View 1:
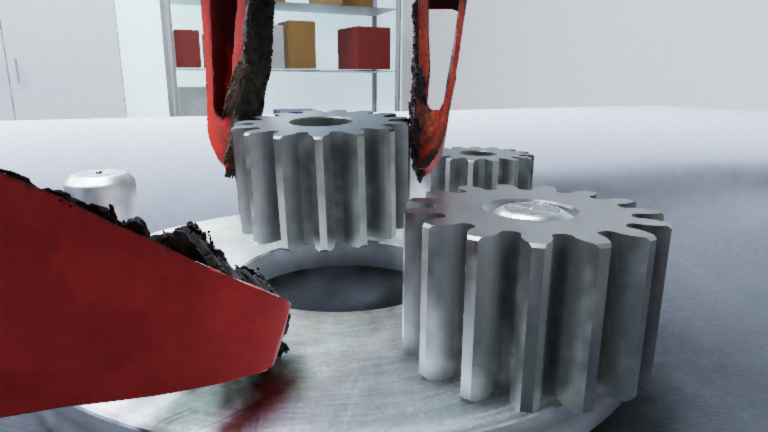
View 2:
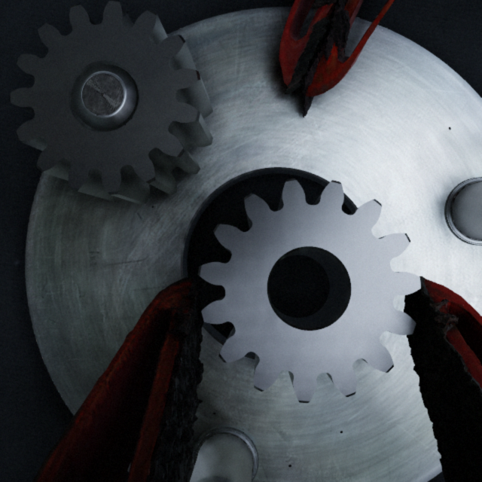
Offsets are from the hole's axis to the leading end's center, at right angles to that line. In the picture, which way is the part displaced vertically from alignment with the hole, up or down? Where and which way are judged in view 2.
Down

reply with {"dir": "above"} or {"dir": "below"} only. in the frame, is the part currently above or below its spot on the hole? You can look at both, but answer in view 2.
{"dir": "below"}

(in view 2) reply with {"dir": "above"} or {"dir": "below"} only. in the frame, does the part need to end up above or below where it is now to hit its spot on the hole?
{"dir": "above"}

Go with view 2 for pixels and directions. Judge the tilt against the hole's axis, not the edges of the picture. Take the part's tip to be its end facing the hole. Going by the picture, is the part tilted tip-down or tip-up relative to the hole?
tip-down

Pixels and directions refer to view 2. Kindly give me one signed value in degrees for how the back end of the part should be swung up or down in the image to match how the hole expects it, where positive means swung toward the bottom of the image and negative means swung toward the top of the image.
+4.2°

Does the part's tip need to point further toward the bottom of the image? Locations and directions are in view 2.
No

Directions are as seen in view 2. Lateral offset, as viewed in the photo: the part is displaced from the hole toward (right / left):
Right

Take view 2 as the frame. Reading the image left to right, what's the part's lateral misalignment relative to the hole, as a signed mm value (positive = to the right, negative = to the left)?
+4.7 mm
